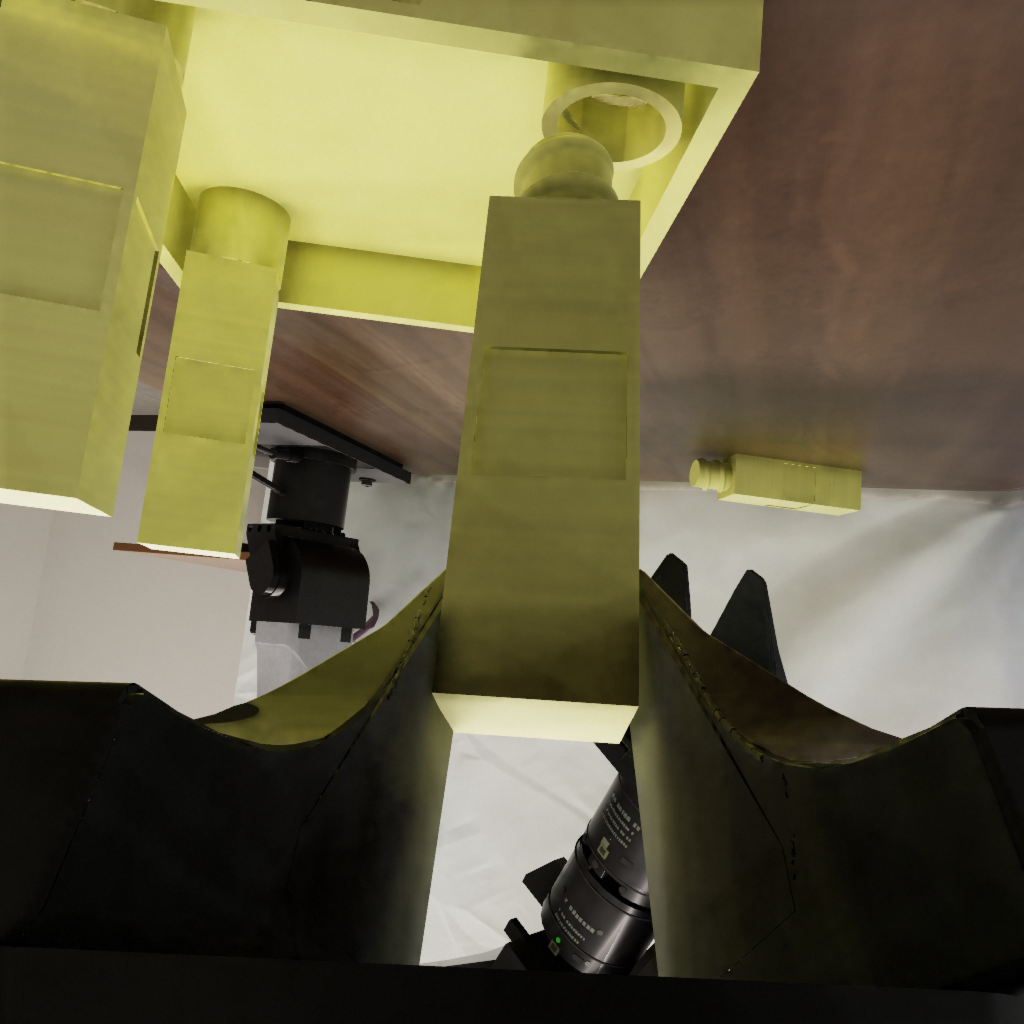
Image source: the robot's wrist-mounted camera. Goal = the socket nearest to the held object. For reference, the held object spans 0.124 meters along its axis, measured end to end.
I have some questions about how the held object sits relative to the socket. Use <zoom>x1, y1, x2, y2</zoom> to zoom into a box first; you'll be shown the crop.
<zoom>350, 0, 910, 560</zoom>
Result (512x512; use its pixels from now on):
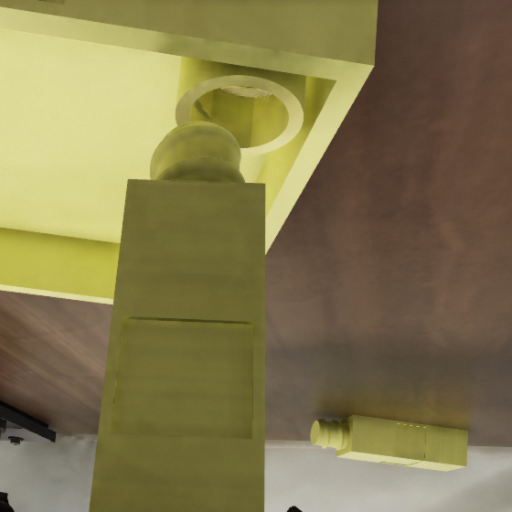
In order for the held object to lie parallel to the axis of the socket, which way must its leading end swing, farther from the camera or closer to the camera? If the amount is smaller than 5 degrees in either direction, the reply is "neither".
Closer
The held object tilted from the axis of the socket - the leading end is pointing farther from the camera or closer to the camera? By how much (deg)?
Farther, 17 degrees
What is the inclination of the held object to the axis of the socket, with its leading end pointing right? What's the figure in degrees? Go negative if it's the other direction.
-2
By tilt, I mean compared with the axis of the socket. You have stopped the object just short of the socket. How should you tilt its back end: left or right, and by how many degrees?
Left, 2°
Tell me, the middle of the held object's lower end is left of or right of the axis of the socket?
Left
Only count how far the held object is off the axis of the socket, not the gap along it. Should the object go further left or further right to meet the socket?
right
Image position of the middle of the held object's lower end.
[199, 154]
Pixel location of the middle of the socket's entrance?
[238, 119]
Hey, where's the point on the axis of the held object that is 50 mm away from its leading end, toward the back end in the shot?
[189, 316]
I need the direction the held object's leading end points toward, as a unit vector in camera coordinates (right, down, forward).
[0.07, -0.90, 0.44]
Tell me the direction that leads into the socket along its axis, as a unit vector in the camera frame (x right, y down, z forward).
[0.10, -0.98, 0.15]
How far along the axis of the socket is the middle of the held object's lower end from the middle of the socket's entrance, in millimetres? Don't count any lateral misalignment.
10.3 mm
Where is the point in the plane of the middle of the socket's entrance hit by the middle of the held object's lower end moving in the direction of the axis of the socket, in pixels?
[203, 116]
